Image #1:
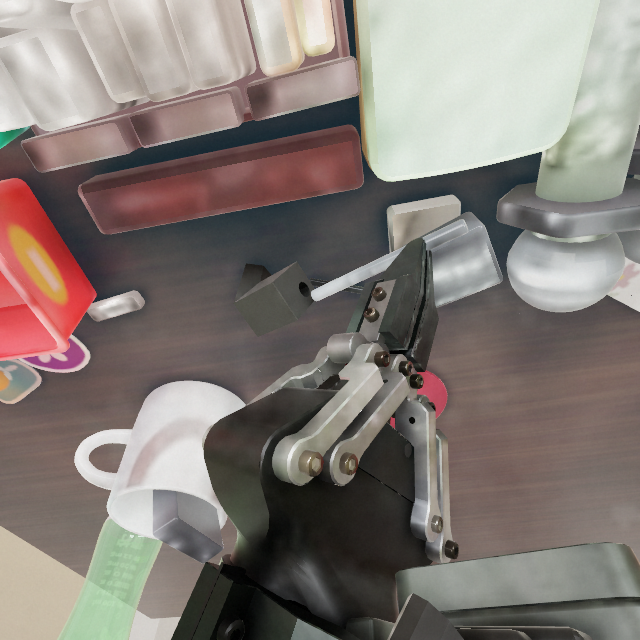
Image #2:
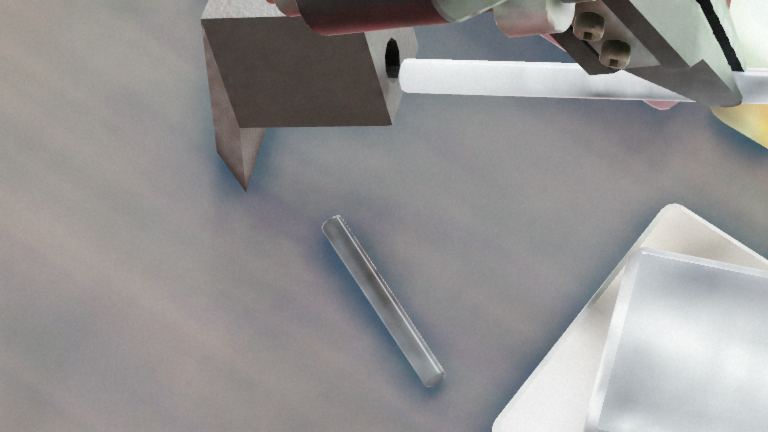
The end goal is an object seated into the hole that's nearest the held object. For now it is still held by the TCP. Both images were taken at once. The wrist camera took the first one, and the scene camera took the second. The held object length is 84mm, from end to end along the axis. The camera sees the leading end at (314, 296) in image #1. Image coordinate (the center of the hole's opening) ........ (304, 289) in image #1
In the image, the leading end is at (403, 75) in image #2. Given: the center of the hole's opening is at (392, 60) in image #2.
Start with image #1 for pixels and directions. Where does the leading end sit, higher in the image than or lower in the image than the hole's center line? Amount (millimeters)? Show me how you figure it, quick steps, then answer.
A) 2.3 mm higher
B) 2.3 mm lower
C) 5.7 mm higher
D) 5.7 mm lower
Leading end at (314, 296), hole at (304, 289)
Gap along the axis ≈ 3.7 mm
Pushed straight in, it lands at (309, 298)
Its miss has a component of 10.2 px toward the bottom of the picture
Scale that way ≈ 1.8 px/mm
Offset = 10.2 / 1.8 = 5.7 mm
Answer: D
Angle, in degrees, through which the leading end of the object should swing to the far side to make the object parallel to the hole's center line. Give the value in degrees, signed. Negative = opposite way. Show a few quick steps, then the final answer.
Leading end at (314, 296)
50 mm back along its center line: (394, 258)
If it were straight, that would be at (392, 259)
The difference has a component of 2.2 px to the far side
At about 0.79 px/mm, that's 2.2 / 0.79 = 2.8 mm
Its tail end leans asin(2.8 / 50) = 3° that way, so its leading end points to the near side
Answer: 3
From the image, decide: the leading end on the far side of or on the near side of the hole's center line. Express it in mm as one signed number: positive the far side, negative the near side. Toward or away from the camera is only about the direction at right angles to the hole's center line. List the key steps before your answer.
Image #1: leading end at (314, 296), hole at (304, 289)
Image #2: leading end at (403, 75), hole at (392, 60)
Let g be the gap along the axis, d the offset away from image #1's camera, and s the offset downward in image #1
s ≈ 5.7 mm
In image #1 it looks 3.2 mm out along the axis: 0.81 g + 0.59 d - 0.01 s = 3.2
In image #2 it looks 2.9 mm across the axis (down is positive): 0.89 d + 0.46 s = 2.9
Solving: g = 3.8 mm, d = 0.3 mm
Answer: 0.3
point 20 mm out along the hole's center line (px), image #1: (332, 275)
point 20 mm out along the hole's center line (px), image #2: (490, 58)
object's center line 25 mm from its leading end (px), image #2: (528, 79)
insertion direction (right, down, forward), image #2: [-0.95, 0.00, 0.33]
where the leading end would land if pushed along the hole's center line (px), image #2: (384, 75)
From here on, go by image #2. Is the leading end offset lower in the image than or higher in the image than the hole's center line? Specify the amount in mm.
2.9 mm lower
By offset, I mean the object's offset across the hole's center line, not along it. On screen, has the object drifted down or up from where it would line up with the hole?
Down
